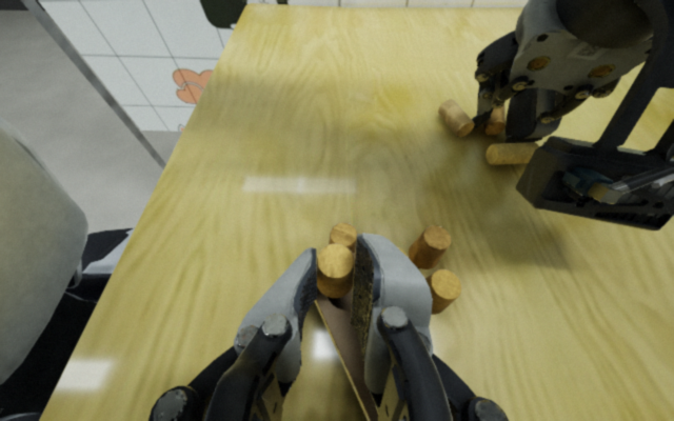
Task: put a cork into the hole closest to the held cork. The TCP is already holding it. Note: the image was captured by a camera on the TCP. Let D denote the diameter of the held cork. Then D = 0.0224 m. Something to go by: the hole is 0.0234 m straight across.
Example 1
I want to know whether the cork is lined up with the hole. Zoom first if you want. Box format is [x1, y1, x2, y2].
[260, 220, 380, 340]
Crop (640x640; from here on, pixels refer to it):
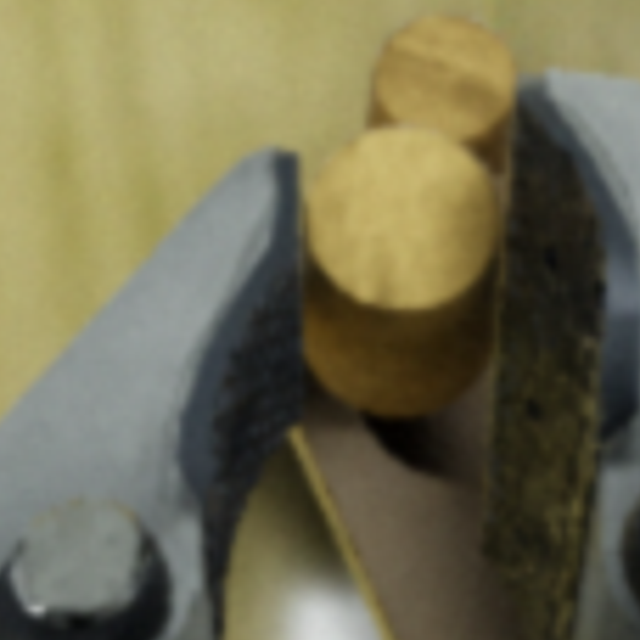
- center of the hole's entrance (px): [458, 367]
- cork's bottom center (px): [398, 312]
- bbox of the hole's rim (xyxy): [350, 263, 566, 481]
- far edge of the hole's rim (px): [465, 263]
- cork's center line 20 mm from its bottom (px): [401, 251]
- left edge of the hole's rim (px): [350, 357]
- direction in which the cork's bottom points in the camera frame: [-0.02, 0.53, 0.85]
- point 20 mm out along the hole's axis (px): [467, 309]
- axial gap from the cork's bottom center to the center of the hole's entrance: 2.3 mm
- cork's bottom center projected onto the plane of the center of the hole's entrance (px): [398, 319]
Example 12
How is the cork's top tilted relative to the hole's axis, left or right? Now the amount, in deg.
0.6 degrees right
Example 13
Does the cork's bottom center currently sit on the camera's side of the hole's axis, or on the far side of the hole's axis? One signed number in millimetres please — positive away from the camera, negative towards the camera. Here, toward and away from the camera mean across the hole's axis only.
+4.7
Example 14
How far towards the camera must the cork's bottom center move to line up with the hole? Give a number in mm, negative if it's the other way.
+4.7
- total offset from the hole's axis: 8.4 mm
